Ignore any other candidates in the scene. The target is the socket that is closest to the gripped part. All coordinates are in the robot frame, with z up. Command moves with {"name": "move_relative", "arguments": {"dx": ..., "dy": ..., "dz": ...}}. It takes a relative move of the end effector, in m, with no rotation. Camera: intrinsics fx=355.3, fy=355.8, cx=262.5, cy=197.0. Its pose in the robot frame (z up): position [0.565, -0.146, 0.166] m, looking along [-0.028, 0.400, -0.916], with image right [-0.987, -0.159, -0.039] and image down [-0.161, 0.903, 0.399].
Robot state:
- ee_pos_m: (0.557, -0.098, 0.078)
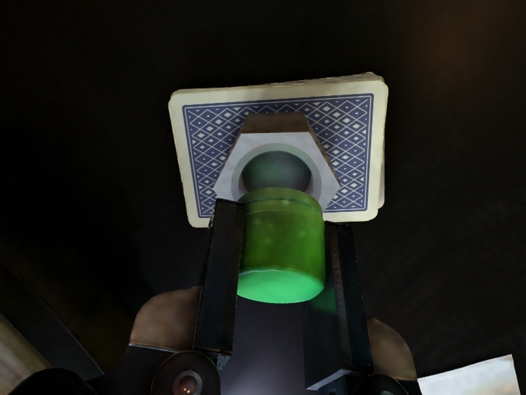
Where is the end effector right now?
(0.557, -0.098, 0.078)
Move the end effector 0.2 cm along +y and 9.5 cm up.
{"name": "move_relative", "arguments": {"dx": 0.000, "dy": 0.002, "dz": 0.095}}
